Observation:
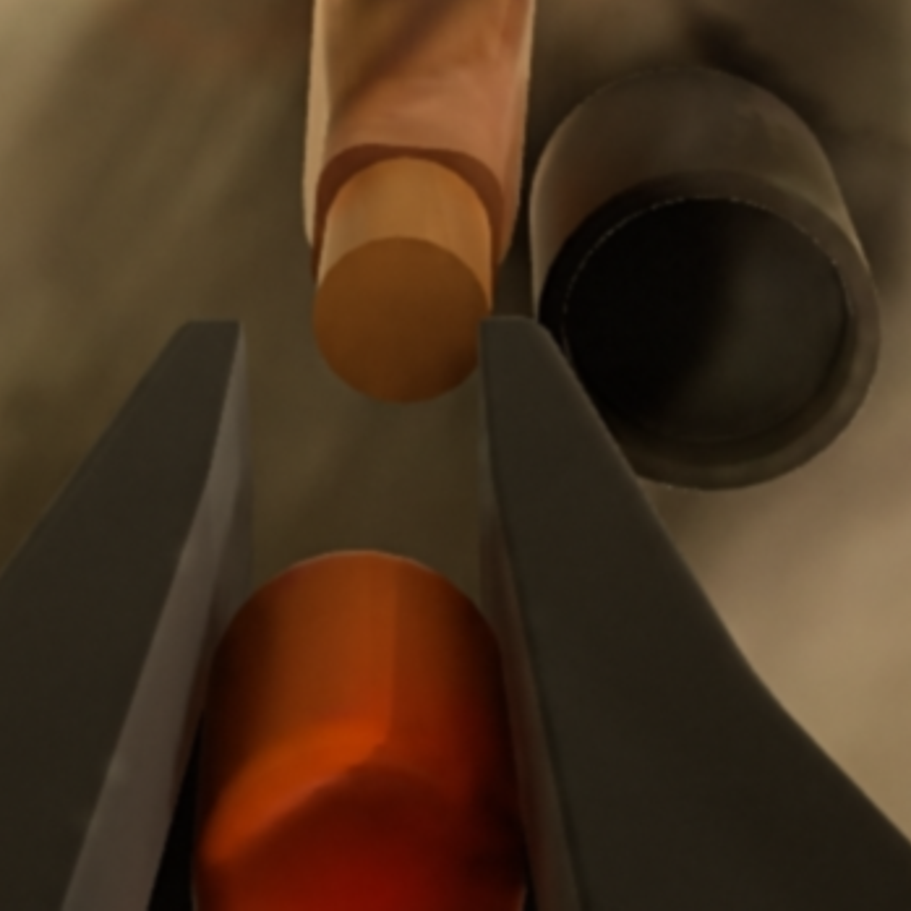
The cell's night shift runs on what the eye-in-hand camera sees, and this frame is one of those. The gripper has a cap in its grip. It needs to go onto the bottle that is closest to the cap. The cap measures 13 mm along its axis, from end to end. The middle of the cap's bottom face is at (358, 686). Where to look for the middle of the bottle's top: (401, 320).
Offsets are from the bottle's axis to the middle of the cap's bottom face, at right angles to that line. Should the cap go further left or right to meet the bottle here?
right
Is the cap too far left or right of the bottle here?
left
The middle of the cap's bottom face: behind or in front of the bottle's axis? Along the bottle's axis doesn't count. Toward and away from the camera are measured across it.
behind
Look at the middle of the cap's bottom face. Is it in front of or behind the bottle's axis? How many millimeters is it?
4.2 mm behind
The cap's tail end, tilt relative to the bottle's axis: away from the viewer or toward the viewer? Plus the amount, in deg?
7 deg toward
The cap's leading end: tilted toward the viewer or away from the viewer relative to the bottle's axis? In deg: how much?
7 deg away
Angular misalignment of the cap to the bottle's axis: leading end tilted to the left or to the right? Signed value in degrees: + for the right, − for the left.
-3
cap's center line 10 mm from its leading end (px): (358, 842)
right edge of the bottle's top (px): (491, 329)
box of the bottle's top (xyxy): [311, 236, 490, 402]
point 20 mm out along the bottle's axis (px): (383, 561)
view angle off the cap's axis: 30 deg
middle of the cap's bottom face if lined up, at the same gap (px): (380, 596)
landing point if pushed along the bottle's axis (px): (383, 393)
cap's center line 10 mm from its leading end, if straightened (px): (342, 872)
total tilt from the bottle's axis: 8 deg
